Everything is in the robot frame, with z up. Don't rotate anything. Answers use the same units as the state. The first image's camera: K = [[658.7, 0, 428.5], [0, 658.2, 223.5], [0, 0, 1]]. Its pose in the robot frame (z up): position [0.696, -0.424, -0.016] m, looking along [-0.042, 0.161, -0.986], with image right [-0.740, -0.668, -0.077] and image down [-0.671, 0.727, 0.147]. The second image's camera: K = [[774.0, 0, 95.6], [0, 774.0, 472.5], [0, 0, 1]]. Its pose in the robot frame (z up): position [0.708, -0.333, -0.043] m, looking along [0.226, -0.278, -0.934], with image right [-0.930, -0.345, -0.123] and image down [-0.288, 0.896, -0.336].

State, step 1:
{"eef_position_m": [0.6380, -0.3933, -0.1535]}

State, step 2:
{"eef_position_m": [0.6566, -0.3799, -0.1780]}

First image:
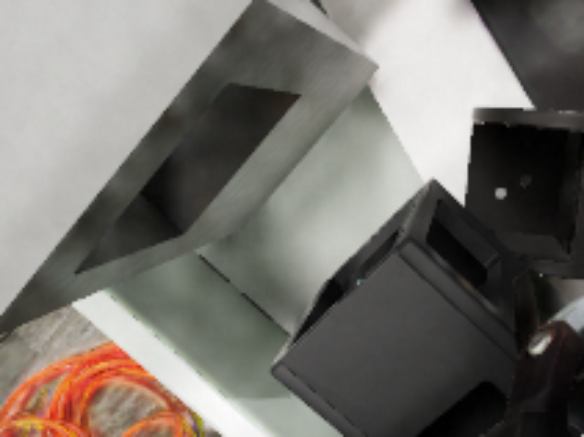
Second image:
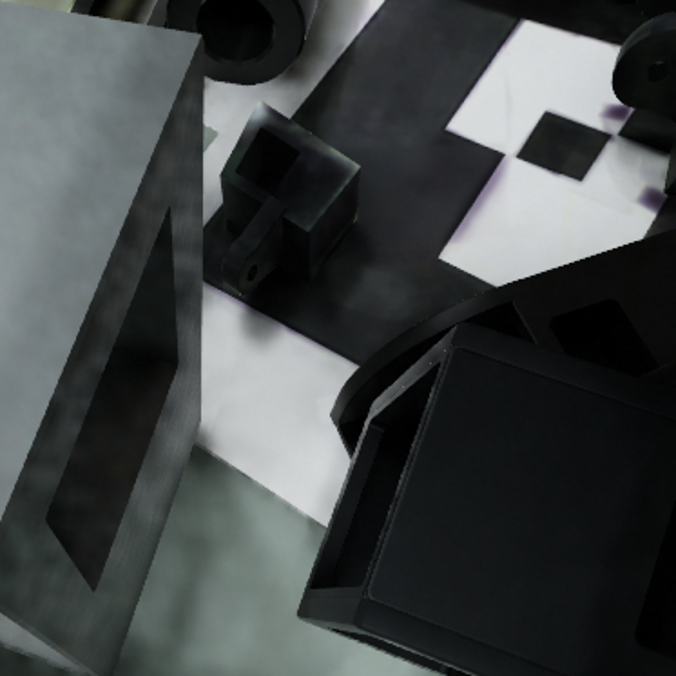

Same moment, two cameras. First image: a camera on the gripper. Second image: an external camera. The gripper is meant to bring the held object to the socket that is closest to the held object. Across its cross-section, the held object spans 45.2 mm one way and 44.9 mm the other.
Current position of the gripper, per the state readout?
[0.6566, -0.3799, -0.1780]
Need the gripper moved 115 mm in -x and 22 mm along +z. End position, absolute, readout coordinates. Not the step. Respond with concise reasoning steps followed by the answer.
Now at [0.6566, -0.3799, -0.1780]
Move by [-0.1150, 0.0000, 0.0220]
x: 0.6566 - 0.1150 = 0.5416
y: -0.3799 + 0.0000 = -0.3799
z: -0.1780 + 0.0220 = -0.1560
So: [0.5416, -0.3799, -0.1560]
